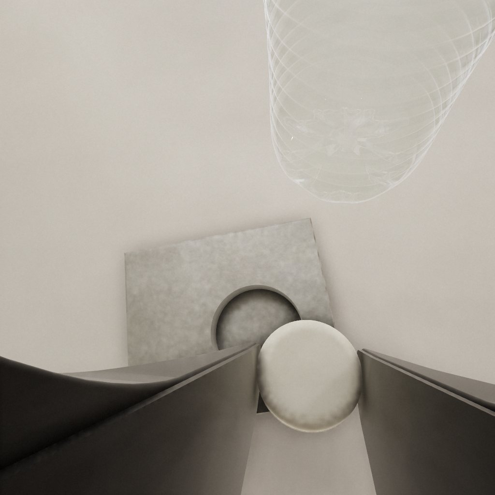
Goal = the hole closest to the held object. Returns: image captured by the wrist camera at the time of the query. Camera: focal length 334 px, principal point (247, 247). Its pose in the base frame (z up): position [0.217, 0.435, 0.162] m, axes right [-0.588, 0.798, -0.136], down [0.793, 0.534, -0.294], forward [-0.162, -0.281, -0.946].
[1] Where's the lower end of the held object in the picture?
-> (307, 376)

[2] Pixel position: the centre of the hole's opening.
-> (256, 331)

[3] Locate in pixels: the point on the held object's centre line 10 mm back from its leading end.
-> (308, 371)

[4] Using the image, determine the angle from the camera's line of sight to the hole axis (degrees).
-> 7°

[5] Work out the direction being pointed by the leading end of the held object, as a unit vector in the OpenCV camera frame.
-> [0.13, 0.47, 0.87]

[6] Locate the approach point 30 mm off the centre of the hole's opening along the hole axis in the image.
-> (242, 324)

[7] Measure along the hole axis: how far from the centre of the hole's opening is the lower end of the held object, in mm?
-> Can't tell exactly when looking along the axis: about 0 to 11 mm. A look from the side would help.

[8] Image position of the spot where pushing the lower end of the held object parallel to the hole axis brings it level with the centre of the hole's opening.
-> (306, 374)

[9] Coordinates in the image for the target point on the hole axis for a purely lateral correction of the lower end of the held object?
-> (253, 330)

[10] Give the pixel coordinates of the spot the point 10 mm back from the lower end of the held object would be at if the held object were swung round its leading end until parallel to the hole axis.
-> (308, 379)

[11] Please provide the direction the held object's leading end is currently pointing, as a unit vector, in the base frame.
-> [0.16, 0.11, -0.98]

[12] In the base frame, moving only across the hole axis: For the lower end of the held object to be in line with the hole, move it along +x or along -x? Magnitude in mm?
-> -x, 1.4 mm

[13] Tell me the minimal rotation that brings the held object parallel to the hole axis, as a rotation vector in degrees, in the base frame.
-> [-6, 9, 0]

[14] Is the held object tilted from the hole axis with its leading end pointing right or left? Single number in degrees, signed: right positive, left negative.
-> 0

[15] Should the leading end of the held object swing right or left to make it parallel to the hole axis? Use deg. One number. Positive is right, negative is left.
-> 0

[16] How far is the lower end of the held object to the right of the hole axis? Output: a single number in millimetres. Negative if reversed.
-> +15.5

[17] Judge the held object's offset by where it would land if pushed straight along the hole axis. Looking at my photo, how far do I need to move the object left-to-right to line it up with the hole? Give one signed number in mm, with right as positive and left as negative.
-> -15.5 mm

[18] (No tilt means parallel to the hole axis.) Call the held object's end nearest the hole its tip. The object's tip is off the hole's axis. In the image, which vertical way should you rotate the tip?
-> Up

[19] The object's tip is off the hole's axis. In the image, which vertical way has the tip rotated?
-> Down

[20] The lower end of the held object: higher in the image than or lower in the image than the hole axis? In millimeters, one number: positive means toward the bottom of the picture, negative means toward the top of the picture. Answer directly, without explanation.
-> +13.2

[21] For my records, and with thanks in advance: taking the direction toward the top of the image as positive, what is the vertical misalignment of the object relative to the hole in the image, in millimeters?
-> -13.2 mm
